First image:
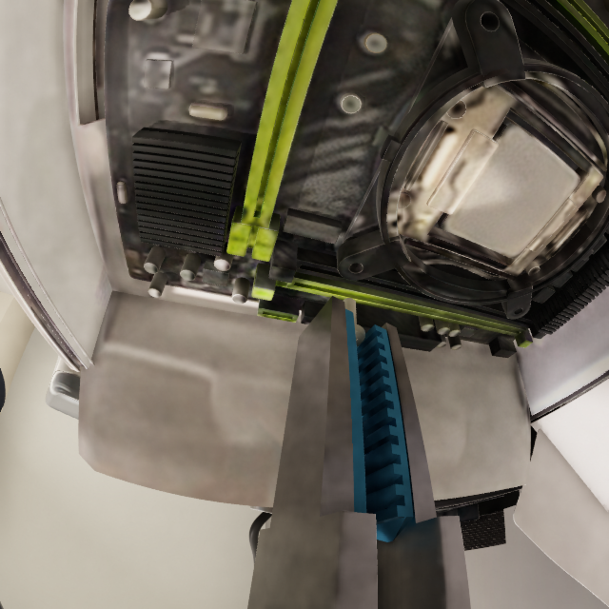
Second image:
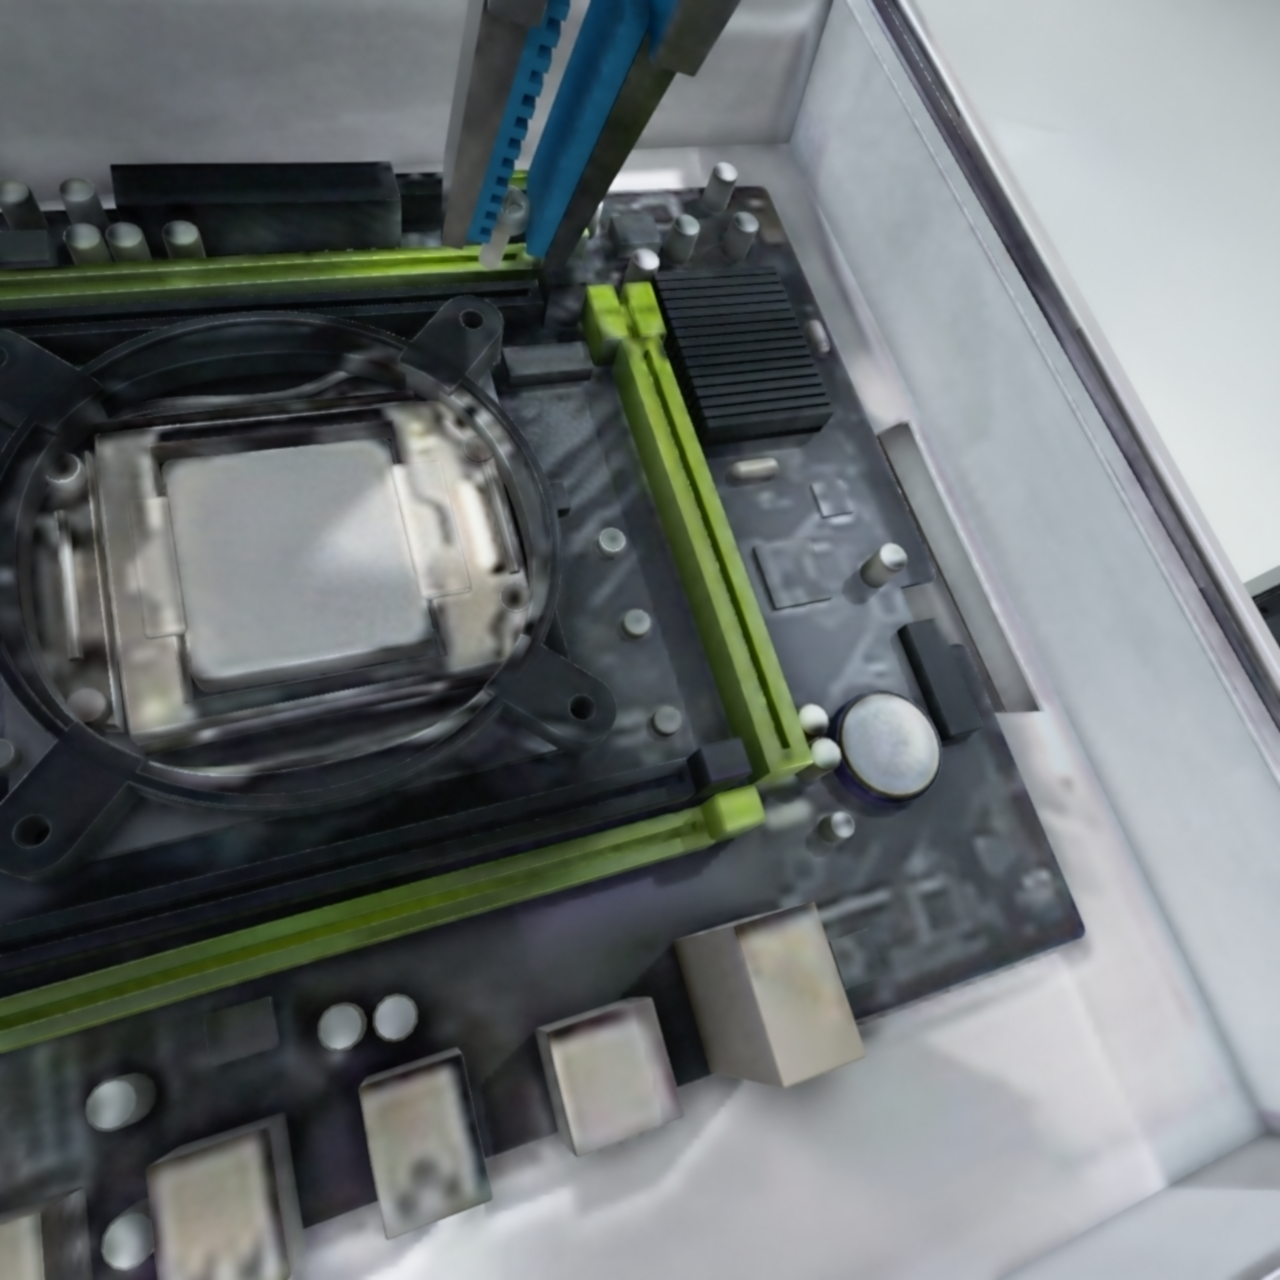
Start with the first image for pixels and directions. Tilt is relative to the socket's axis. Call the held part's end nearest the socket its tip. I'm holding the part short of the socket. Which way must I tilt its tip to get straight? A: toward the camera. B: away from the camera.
A

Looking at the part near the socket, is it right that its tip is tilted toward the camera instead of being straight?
No

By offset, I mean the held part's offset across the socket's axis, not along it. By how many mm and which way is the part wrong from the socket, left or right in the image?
3.1 mm left

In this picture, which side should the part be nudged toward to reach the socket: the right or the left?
It should be nudged toward the right.
